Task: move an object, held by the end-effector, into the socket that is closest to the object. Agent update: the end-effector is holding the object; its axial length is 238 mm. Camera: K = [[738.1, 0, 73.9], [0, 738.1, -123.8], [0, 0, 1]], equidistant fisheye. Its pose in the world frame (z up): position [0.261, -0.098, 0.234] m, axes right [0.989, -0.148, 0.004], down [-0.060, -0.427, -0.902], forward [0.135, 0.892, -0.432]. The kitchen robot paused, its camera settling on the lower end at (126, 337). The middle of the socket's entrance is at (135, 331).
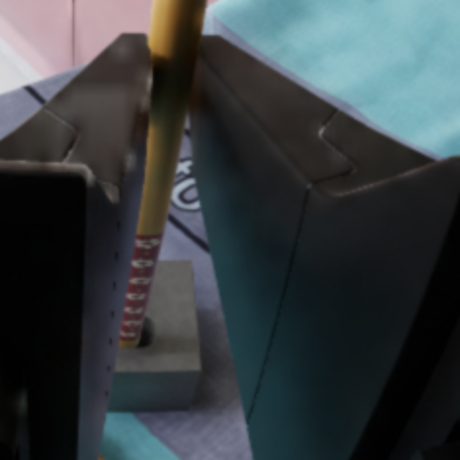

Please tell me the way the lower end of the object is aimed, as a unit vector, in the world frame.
[0.04, 0.20, -0.98]
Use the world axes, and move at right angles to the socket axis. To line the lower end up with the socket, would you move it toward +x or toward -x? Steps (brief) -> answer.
Move to the right ≈ 2.6 mm, along [0.95, -0.30, 0.00]
Move further from the camera ≈ 3.3 mm, along [0.30, 0.95, 0.00]
x: 2.6 × 0.95 + 3.3 × 0.3 = 3.5 mm
=> +x
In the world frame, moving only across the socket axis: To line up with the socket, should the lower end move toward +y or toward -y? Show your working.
Move to the right ≈ 2.6 mm, along [0.95, -0.30, 0.00]
Move further from the camera ≈ 3.3 mm, along [0.30, 0.95, 0.00]
y: 2.6 × -0.3 + 3.3 × 0.95 = 2.4 mm
=> +y
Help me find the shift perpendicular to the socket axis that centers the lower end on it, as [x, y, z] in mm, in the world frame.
[3.4, 2.4, 0.0]
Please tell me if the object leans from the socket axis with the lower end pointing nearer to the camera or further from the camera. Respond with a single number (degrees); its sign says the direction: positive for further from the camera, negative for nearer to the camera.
+12
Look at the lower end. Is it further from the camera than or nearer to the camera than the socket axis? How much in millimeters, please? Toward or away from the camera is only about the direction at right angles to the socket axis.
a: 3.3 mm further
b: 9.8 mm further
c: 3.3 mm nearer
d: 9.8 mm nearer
c
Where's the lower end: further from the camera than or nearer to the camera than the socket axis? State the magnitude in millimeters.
nearer, 3.3 mm
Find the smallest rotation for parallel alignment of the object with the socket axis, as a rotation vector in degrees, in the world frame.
[-12, 2, 0]
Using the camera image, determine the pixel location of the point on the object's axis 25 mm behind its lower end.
(131, 311)
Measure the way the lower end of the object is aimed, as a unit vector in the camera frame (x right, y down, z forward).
[0.01, 0.79, 0.61]
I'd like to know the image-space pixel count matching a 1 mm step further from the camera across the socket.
2.8
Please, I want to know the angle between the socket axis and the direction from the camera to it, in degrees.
29°
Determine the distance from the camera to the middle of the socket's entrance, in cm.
23.3 cm
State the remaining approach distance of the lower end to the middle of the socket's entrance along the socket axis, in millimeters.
1.4 mm
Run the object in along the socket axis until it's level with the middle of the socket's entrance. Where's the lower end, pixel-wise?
(126, 339)
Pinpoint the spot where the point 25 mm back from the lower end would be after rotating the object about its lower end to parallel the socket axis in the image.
(131, 294)
